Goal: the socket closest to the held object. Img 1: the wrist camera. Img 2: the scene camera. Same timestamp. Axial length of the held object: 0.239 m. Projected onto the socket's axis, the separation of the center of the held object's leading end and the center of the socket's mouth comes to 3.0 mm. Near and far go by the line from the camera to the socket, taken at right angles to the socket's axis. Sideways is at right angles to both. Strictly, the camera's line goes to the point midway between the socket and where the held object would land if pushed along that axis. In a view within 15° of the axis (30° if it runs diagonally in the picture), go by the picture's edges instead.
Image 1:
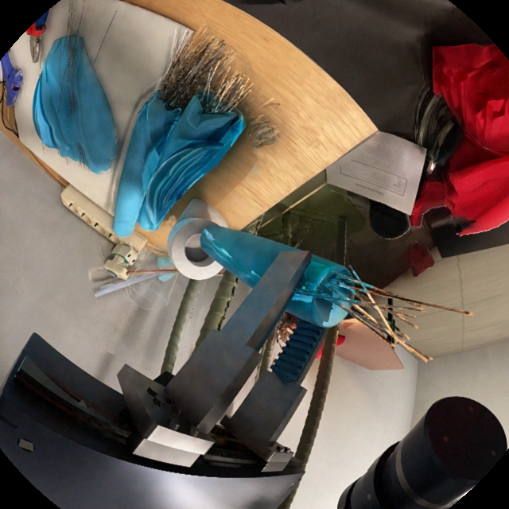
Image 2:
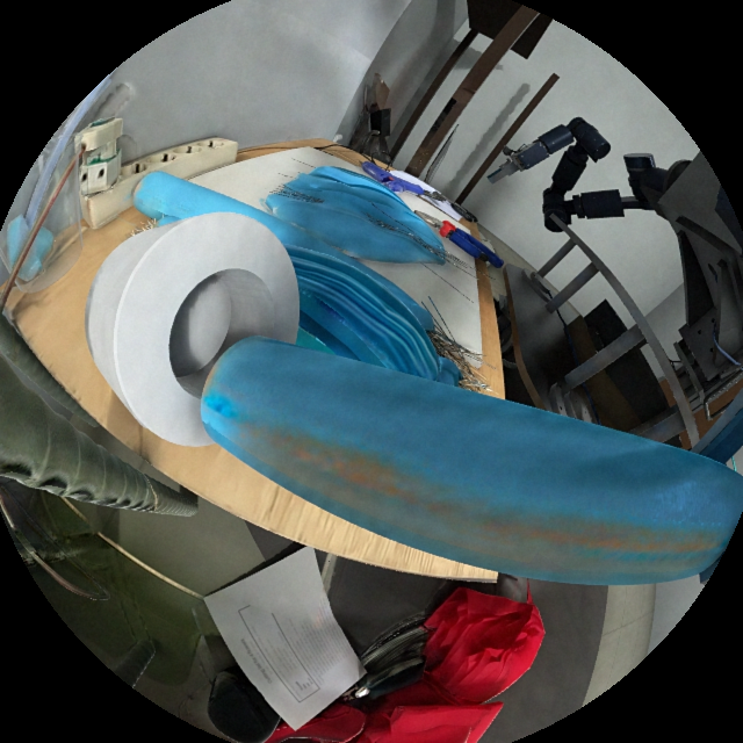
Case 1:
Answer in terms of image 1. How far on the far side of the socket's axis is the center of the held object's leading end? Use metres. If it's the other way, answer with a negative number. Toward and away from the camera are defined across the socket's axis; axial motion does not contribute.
0.0076
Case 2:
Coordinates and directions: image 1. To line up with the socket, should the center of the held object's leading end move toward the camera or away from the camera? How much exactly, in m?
Toward, 0.0076 m
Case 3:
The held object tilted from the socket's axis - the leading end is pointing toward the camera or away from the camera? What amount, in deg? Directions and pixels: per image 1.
Away, 0.6 deg
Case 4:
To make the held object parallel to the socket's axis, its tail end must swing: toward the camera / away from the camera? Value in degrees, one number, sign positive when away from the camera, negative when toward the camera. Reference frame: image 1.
0.6
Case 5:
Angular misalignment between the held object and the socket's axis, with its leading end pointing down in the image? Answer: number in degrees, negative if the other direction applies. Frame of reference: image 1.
-1.1
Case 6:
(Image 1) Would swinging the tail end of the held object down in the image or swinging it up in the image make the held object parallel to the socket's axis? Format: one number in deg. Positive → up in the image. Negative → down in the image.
1.1
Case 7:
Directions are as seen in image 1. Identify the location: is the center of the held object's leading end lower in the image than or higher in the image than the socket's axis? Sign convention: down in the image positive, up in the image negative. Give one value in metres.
-0.0172
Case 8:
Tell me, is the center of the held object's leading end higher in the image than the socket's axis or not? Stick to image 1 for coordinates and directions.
Yes
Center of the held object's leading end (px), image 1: (215, 240)
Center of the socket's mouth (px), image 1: (201, 250)
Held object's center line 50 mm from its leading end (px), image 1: (230, 248)
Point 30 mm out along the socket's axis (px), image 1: (209, 255)
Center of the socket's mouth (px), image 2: (228, 335)
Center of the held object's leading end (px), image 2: (245, 391)
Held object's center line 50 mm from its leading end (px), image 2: (394, 448)
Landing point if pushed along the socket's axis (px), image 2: (239, 388)
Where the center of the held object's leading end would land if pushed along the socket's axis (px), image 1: (214, 240)
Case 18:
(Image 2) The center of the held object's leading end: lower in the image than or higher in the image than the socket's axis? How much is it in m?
Lower, 0.0140 m
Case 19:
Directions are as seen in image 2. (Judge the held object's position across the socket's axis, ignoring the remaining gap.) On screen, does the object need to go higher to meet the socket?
Yes
